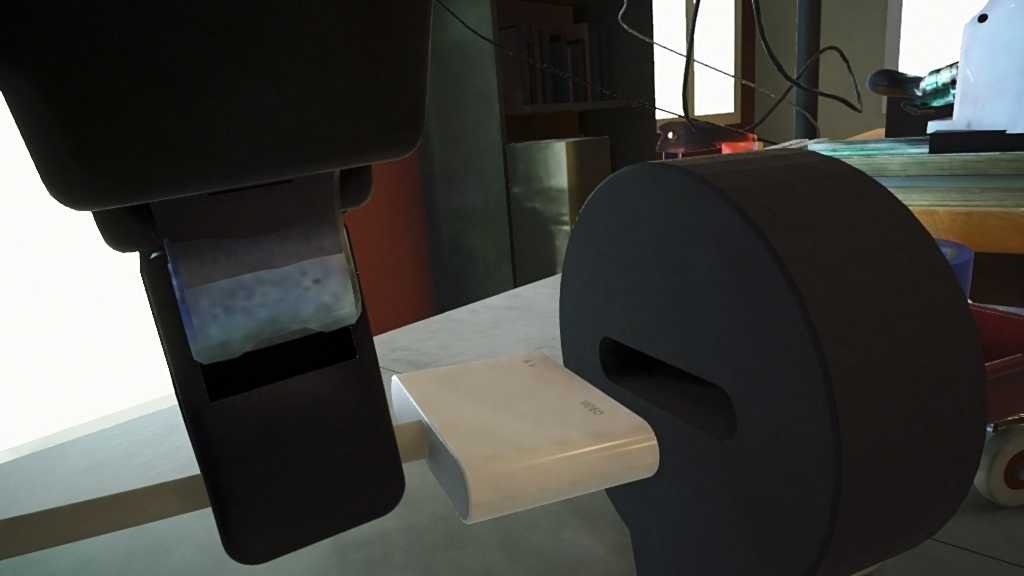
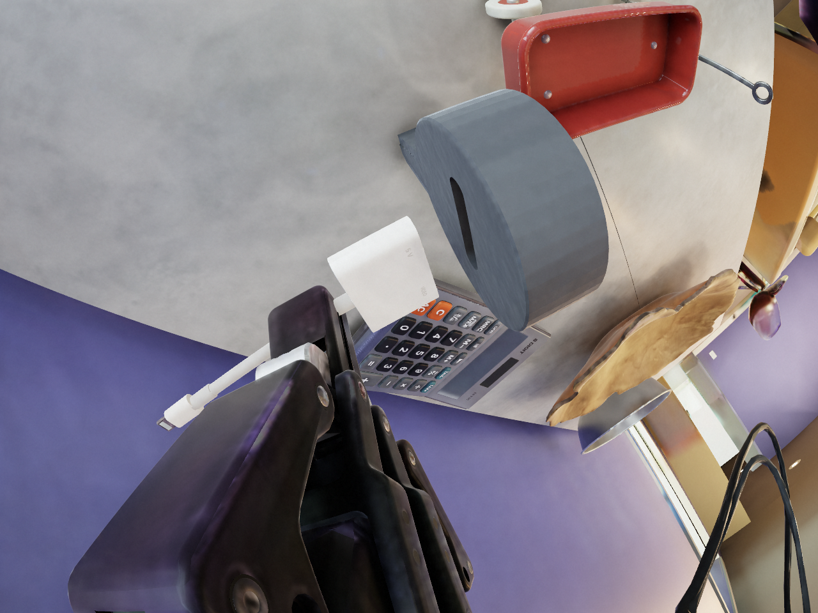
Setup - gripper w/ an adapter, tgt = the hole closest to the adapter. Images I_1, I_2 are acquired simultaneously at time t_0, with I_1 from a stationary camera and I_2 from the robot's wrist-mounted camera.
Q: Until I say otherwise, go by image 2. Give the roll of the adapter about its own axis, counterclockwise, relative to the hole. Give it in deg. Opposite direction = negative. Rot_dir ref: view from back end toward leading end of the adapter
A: -3
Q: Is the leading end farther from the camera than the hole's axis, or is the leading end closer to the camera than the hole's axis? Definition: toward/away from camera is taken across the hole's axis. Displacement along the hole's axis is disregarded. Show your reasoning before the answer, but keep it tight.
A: Image 2: leading end at (424,260), hole at (465,227)
Image 1: leading end at (586,405), hole at (657,382)
Let g be the gap along the axis, d the offset away from image 2's camera, and s the offset downward in image 2
s ≈ 3.9 mm
In image 2 it looks 15.9 mm out along the axis: 0.97 g + 0.23 d = 15.9
In image 1 it looks 0.7 mm across the axis (down is positive): 0.93 d - 0.36 s = 0.7
Solving: g = 15.9 mm, d = 2.3 mm
So: farther
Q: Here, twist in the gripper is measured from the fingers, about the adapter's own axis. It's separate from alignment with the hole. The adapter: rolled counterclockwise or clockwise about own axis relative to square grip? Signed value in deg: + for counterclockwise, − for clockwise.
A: -4
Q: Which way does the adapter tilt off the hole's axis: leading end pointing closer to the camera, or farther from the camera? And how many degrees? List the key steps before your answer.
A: Leading end at (424,260)
50 mm back along its center line: (286,335)
If it were straight, that would be at (284,328)
The difference has a component of 1.3 px closer to the camera
At about 0.86 px/mm, that's 1.3 / 0.86 = 1.5 mm
Its back end leans asin(1.5 / 50) = 2° that way, so its leading end points farther from the camera
So: 2° farther
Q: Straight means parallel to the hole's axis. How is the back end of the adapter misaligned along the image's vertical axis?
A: Tilted down
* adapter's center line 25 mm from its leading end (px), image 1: (430,437)
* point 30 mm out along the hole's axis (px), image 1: (492,424)
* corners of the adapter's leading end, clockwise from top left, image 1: (534,346), (660,429), (658,486), (534,388)
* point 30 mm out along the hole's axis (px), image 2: (378,268)
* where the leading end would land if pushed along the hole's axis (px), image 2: (468,239)
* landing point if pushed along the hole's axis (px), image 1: (672,383)
